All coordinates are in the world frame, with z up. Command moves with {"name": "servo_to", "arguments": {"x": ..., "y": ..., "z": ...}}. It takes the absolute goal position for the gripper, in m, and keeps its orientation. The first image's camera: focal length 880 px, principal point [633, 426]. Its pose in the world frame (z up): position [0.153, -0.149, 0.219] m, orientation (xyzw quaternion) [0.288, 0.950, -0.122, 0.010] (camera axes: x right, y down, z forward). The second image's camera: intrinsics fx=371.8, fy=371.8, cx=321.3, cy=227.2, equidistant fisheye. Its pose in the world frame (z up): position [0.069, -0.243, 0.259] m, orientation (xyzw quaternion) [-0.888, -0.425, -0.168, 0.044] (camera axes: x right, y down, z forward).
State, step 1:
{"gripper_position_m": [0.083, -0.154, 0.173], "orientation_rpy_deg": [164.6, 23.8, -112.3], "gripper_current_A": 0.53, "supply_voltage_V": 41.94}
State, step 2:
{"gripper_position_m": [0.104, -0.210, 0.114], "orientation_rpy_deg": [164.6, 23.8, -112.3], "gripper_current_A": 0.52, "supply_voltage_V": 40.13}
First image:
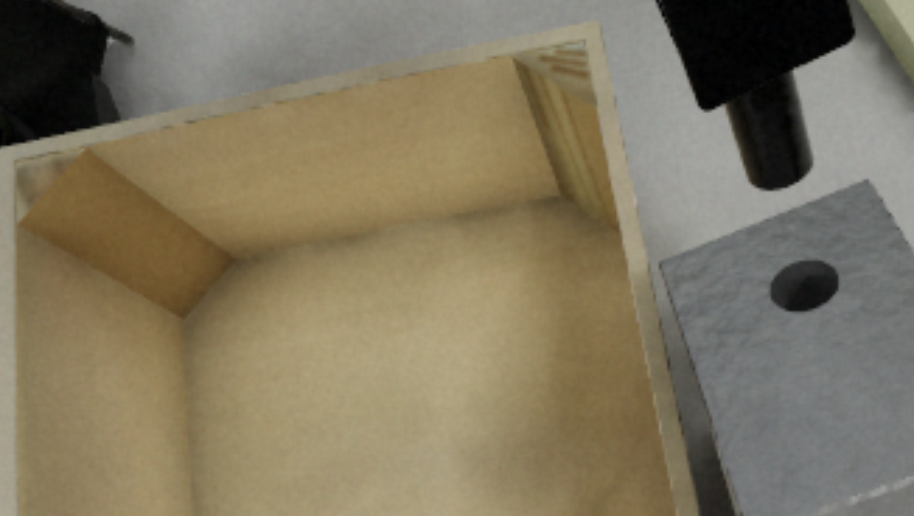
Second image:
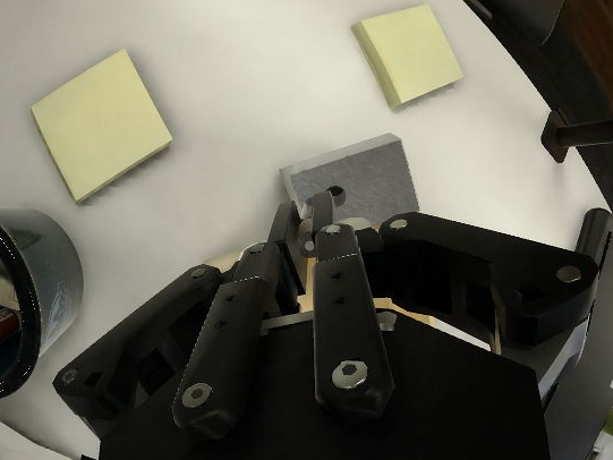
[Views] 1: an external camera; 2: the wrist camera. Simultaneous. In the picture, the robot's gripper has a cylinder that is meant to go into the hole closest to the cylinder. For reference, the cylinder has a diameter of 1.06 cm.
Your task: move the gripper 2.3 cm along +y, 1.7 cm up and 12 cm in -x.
{"name": "servo_to", "arguments": {"x": -0.016, "y": -0.187, "z": 0.131}}

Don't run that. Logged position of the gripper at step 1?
[0.083, -0.154, 0.173]
